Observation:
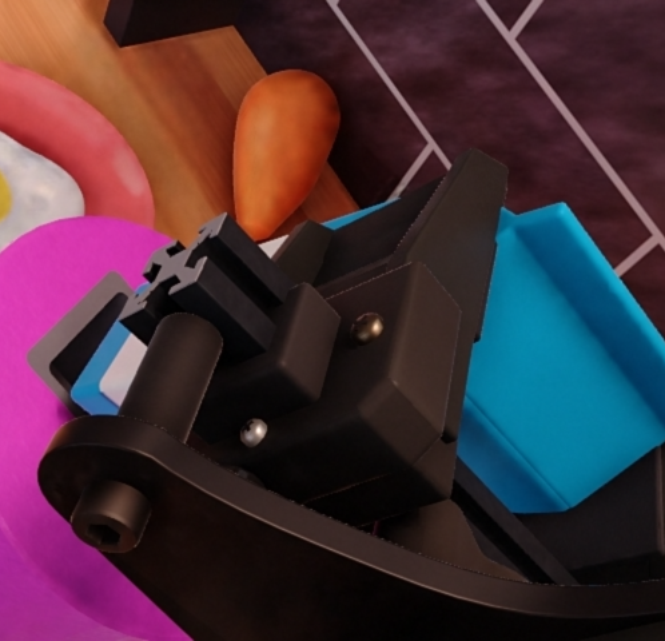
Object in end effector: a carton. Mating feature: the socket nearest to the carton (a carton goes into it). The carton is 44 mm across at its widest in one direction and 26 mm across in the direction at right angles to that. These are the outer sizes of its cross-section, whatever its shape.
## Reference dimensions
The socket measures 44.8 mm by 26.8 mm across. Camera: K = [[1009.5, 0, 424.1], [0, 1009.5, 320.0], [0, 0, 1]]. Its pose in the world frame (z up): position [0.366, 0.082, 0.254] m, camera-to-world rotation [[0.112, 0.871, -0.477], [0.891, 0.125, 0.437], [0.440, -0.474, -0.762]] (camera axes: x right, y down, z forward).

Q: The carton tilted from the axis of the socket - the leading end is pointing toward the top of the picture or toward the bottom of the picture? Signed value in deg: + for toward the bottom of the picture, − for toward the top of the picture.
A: -9
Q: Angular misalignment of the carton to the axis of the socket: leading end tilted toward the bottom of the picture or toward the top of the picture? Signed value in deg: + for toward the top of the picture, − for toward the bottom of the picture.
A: 9
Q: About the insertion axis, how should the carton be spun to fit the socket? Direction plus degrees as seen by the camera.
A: CW 13°
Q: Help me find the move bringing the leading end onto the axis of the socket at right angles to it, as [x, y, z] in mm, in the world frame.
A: [-2.3, 0.9, -0.5]
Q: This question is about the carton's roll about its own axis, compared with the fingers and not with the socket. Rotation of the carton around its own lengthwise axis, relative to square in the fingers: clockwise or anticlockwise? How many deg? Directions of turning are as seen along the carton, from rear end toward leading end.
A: anticlockwise, 1°
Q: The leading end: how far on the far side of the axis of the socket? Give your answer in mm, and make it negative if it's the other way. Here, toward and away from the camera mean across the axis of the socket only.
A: -2.1
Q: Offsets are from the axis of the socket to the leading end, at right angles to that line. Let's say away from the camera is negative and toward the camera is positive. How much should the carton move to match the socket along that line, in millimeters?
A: -2.1 mm
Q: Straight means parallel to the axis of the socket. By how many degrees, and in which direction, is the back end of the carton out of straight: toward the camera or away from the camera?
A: 12°, toward the camera
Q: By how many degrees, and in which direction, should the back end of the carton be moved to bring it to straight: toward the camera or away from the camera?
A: 12°, away from the camera
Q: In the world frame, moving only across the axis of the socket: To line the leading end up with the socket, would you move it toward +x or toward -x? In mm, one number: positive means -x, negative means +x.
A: 2.3
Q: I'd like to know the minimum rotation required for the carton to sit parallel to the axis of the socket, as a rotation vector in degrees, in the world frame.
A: [-5, -12, 6]
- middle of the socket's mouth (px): [163, 416]
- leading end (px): [190, 411]
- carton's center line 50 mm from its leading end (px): [390, 374]
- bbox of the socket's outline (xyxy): [45, 288, 260, 548]
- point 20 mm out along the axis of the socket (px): [238, 381]
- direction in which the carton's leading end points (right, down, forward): [-0.76, 0.17, 0.63]
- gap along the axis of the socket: 8.5 mm
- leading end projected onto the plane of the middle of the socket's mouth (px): [158, 426]
